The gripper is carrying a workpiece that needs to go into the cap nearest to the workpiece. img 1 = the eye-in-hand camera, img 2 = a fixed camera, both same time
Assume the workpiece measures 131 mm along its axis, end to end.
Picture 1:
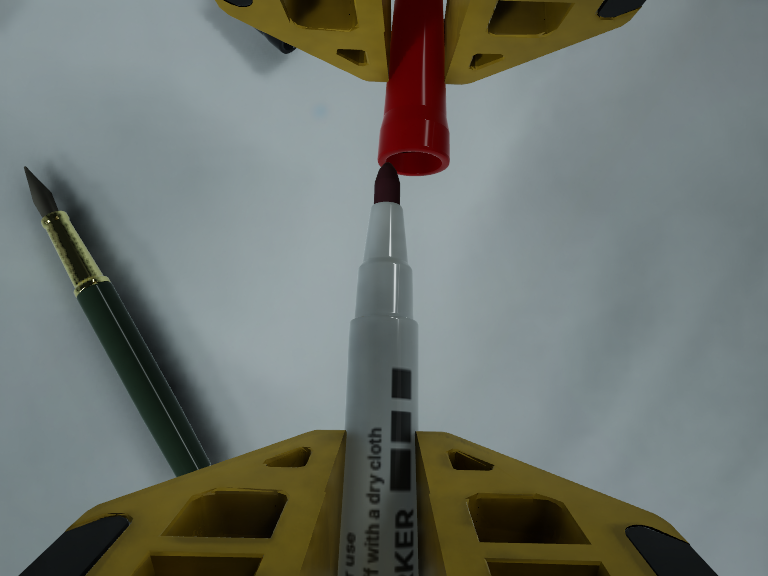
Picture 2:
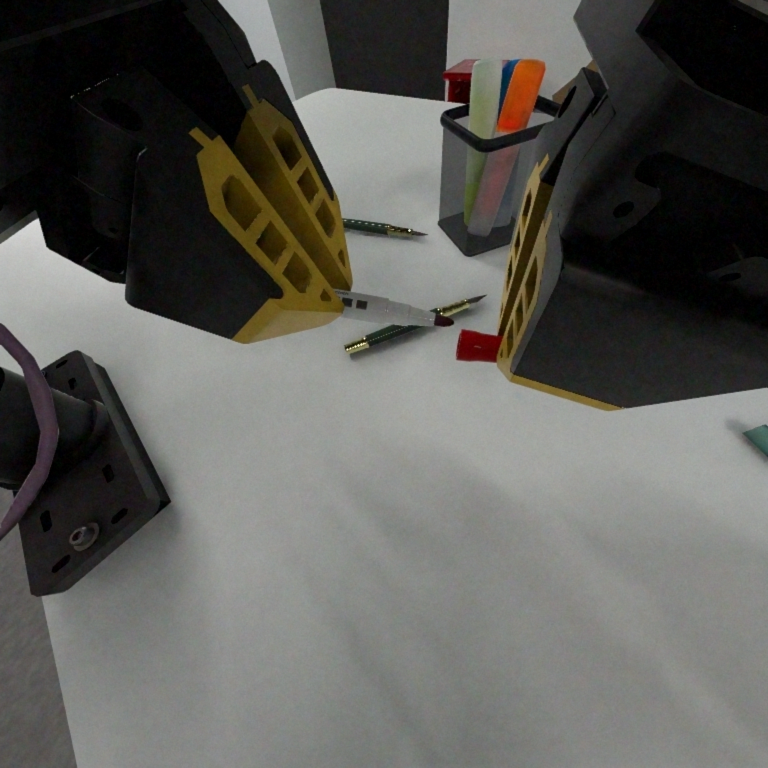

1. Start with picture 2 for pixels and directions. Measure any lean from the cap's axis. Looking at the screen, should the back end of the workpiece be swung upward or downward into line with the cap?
downward
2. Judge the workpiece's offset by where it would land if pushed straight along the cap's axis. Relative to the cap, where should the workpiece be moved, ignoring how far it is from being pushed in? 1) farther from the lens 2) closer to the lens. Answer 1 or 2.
1
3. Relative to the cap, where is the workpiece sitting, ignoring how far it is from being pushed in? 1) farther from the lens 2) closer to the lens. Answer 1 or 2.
2
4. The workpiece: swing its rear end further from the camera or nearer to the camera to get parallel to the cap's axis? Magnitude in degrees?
5° further
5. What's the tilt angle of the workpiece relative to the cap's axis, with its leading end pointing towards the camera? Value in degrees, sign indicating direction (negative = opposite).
-5
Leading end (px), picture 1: (387, 163)
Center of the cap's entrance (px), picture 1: (413, 163)
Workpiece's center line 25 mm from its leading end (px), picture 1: (384, 299)
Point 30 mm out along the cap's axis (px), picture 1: (407, 318)
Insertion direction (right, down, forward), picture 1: [0.04, -0.98, 0.19]
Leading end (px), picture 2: (454, 323)
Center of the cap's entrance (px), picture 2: (458, 344)
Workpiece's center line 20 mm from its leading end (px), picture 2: (407, 315)
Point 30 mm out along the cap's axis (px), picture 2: (391, 336)
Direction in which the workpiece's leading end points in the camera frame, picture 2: [0.98, 0.19, -0.07]
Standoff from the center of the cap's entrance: 3 mm
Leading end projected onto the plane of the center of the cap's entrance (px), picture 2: (462, 324)
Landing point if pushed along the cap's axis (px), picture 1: (388, 145)
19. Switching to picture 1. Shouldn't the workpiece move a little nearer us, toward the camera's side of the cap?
No
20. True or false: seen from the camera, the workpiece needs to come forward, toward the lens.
False
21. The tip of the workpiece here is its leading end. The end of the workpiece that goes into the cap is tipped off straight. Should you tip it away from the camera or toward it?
toward
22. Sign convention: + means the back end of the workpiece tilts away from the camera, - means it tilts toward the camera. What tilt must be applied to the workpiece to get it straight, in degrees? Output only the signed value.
+6
